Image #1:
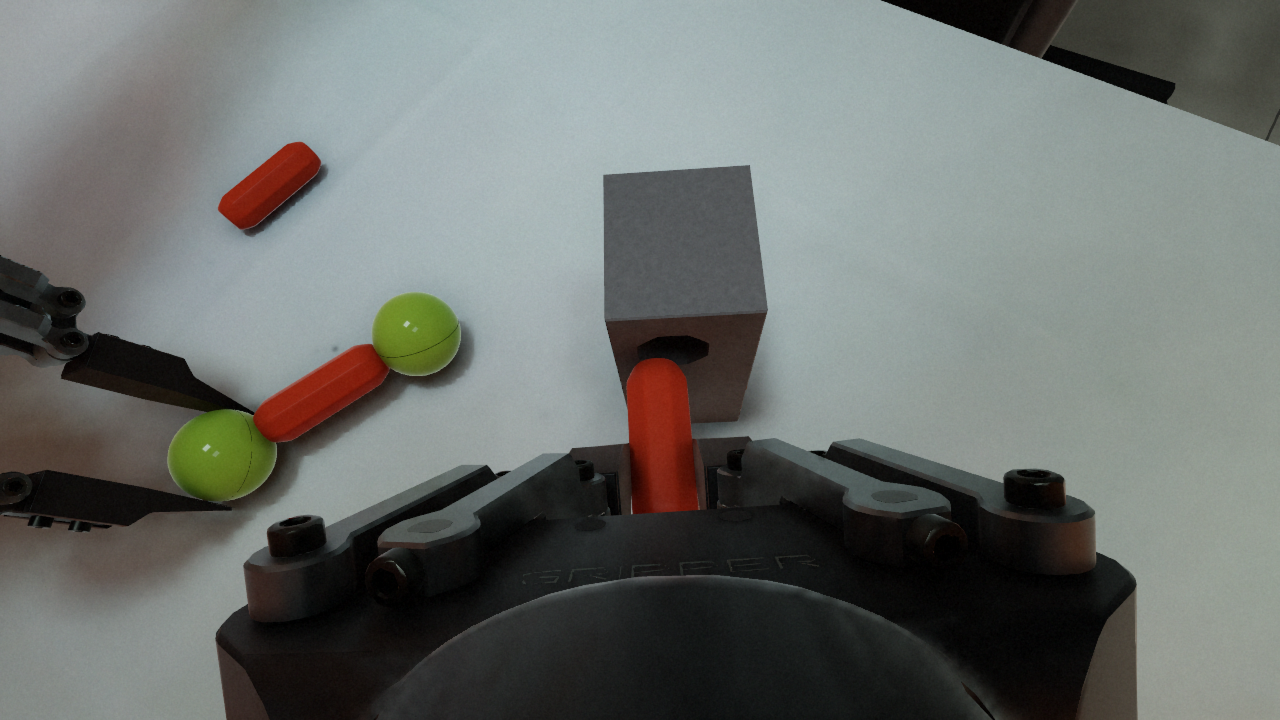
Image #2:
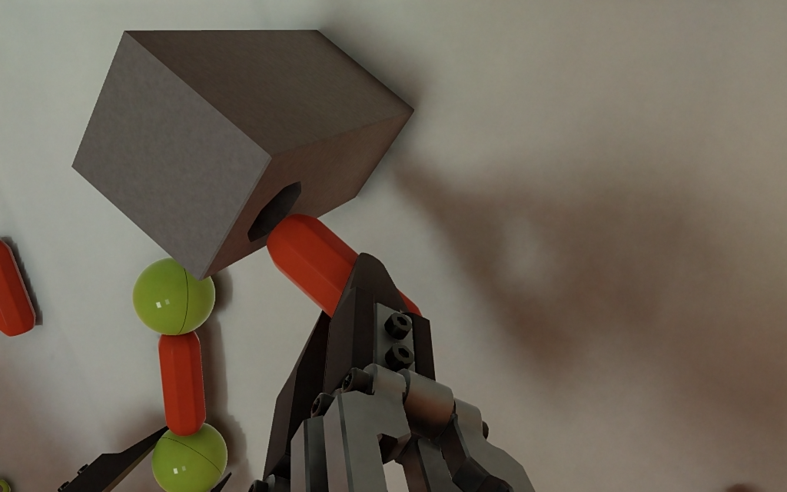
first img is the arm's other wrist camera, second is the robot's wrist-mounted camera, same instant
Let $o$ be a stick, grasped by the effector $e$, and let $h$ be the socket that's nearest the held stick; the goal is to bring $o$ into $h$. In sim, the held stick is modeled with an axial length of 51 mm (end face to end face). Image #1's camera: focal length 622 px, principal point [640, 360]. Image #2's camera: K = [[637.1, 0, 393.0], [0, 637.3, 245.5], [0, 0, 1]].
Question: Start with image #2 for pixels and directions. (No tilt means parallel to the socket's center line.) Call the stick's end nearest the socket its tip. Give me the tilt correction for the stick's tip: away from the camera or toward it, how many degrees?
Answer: Toward the camera, 4°
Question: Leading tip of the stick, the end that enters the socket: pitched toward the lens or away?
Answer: Away
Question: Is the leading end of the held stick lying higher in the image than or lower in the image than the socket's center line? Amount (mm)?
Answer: lower, 3 mm
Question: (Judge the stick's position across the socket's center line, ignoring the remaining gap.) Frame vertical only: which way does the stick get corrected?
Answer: Toward the top
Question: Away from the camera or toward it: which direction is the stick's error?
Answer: Away from the camera.
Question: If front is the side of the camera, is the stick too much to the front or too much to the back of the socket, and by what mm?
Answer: Too much to the back, 6 mm.
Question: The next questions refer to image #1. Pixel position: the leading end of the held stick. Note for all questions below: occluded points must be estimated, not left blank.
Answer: [655, 366]
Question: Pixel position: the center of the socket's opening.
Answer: [673, 351]
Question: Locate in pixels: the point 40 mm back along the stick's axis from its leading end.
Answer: [664, 498]
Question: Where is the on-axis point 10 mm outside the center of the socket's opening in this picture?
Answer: [674, 382]
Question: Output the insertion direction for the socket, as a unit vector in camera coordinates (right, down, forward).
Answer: [-0.03, -0.92, 0.39]
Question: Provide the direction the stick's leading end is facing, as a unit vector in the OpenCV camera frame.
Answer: [-0.05, -0.89, 0.45]
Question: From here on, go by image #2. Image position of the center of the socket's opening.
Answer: [275, 211]
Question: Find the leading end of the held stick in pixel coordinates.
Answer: [281, 229]
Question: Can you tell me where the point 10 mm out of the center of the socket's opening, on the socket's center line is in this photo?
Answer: [301, 234]
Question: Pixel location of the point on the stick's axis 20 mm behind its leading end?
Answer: [331, 274]
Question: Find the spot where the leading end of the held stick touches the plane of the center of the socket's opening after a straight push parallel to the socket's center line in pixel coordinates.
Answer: [273, 222]
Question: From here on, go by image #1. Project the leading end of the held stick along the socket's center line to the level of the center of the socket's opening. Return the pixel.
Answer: [655, 356]
